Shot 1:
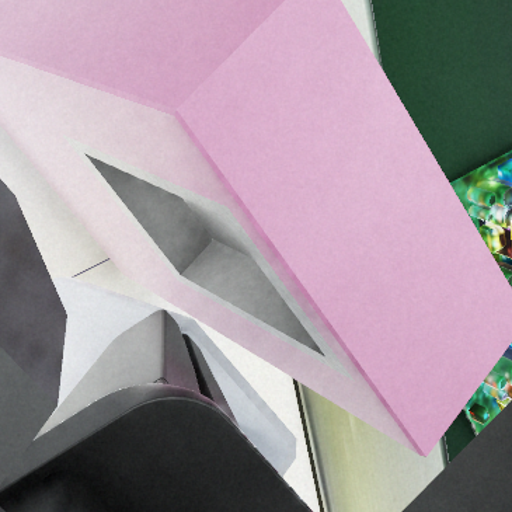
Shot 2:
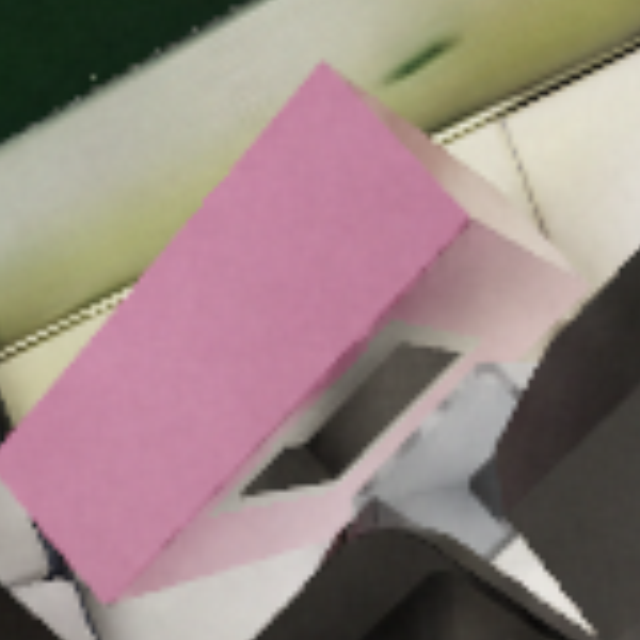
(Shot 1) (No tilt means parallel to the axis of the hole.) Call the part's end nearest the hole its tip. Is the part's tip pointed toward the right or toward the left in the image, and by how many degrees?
Toward the left, 3°
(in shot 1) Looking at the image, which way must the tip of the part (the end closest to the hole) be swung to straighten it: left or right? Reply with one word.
right
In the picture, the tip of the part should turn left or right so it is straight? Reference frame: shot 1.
right
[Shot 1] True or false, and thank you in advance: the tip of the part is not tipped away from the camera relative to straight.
False
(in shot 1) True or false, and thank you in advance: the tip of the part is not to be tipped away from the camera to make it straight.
True
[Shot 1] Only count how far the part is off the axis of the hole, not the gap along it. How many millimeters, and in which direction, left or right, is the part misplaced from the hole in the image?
10 mm, right
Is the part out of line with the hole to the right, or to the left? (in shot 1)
right
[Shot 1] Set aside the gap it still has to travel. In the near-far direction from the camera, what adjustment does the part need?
Move it nearer the camera.
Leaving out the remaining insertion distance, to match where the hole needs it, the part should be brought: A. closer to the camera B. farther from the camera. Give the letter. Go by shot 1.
A
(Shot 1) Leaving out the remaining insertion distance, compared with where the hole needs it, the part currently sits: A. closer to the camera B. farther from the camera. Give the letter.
B
